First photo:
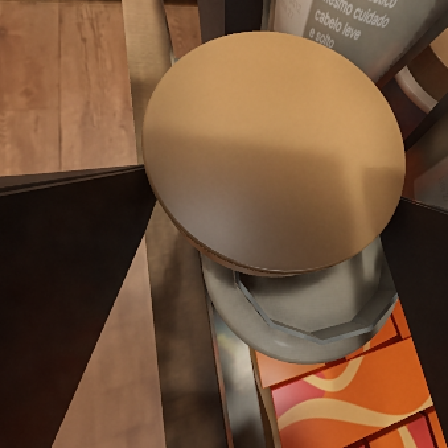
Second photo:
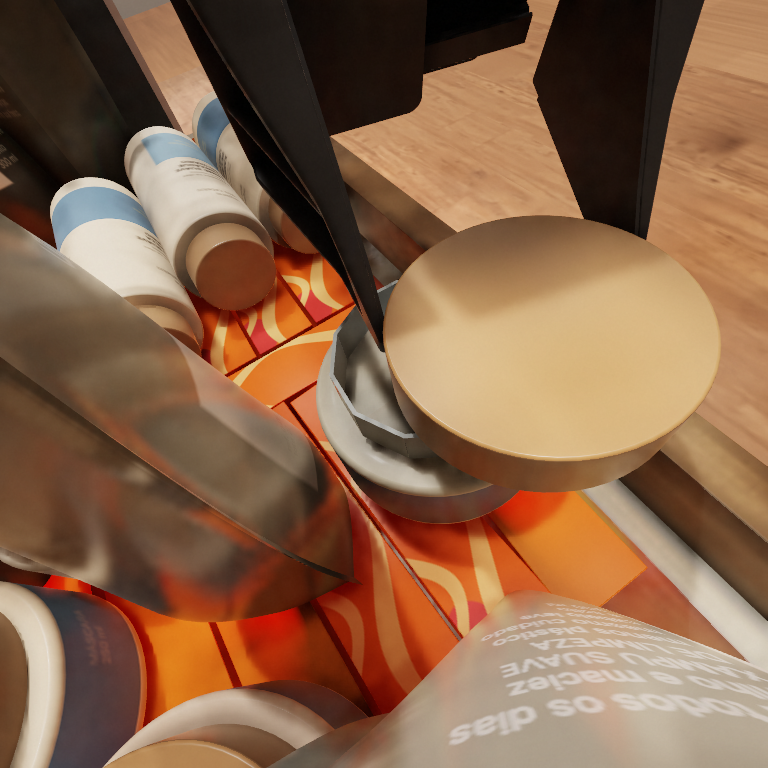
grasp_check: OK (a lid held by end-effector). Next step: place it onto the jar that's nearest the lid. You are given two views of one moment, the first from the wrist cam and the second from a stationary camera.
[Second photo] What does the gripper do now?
Move the lid 29 mm left and 13 mm farther from the camera. Then guide it straight on.
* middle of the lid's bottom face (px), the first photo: (275, 161)
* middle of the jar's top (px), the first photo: (324, 238)
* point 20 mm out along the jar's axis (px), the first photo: (346, 229)
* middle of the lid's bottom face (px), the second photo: (526, 359)
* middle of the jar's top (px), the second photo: (428, 344)
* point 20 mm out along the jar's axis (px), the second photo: (424, 302)
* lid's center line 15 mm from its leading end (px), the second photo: (534, 324)
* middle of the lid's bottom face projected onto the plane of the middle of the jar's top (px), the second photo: (521, 380)
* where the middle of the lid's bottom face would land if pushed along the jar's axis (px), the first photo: (271, 172)
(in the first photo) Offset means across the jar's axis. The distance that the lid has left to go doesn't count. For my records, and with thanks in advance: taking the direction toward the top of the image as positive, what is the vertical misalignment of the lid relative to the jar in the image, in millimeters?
+25 mm
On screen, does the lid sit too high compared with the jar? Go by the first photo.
Yes
